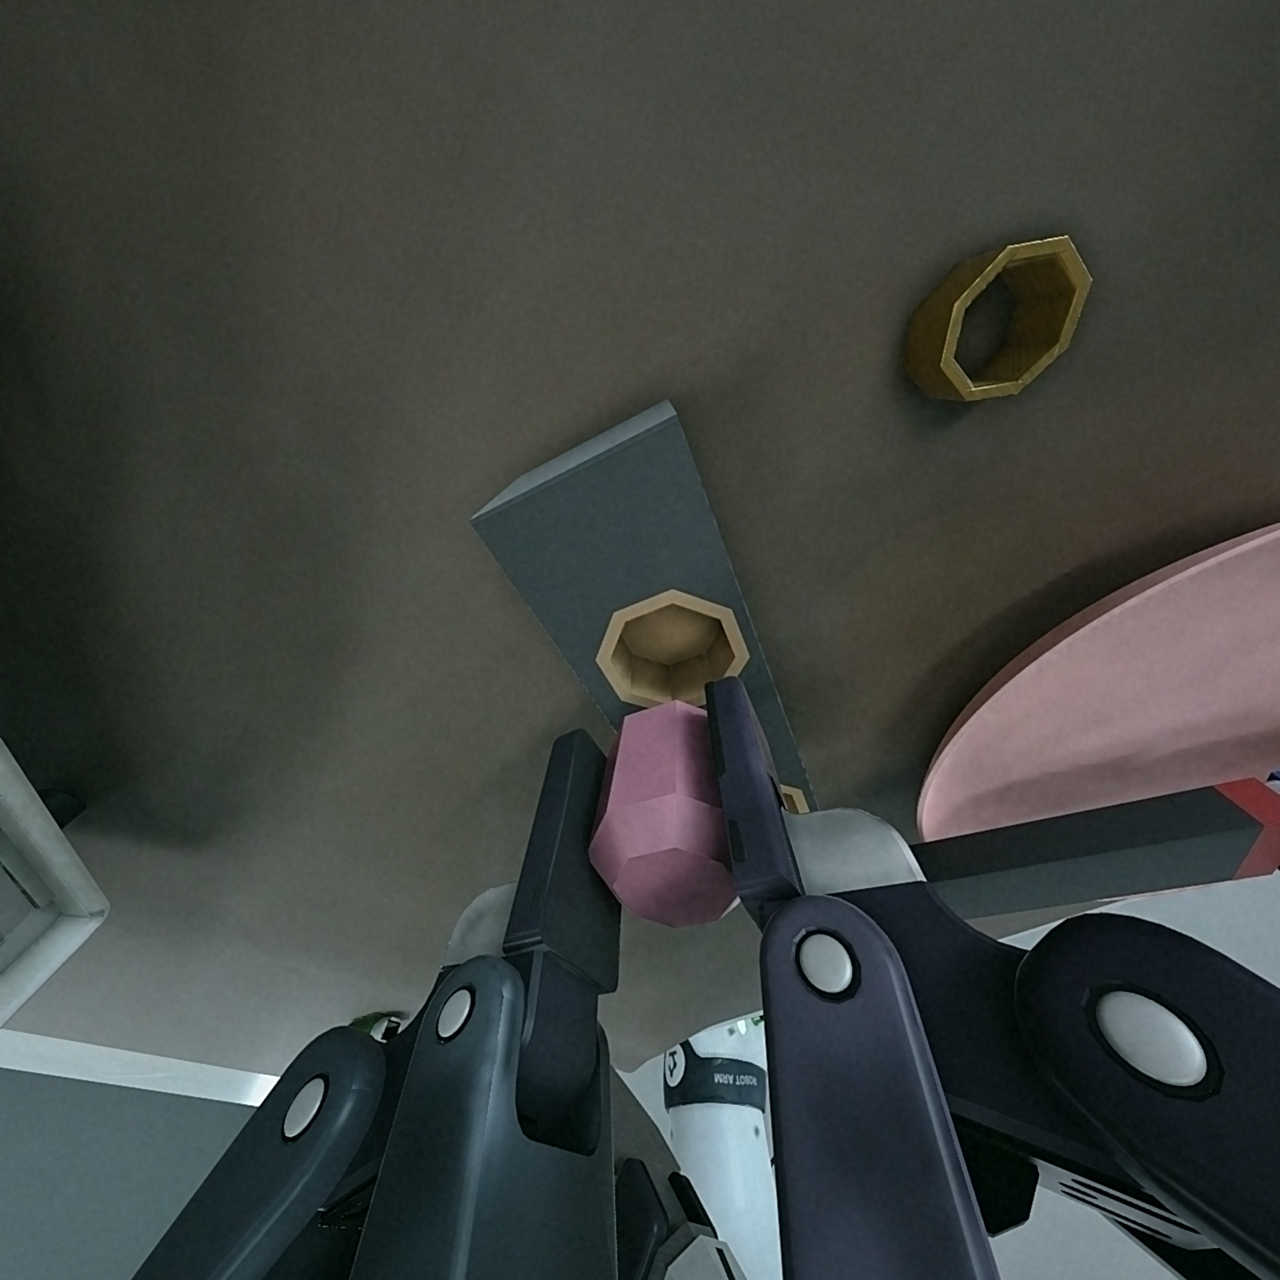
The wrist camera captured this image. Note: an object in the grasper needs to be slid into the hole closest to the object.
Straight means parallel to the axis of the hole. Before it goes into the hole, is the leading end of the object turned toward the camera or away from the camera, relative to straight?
away
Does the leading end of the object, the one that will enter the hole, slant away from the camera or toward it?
away
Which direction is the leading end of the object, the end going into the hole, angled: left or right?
right
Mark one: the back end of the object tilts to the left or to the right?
left
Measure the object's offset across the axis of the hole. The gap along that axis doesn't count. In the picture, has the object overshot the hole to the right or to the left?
It has overshot to the left.
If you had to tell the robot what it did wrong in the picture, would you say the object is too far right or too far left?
I'd say it's too far left.
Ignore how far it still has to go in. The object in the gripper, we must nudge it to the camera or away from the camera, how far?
To the camera, 10.2 mm.
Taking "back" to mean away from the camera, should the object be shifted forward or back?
forward
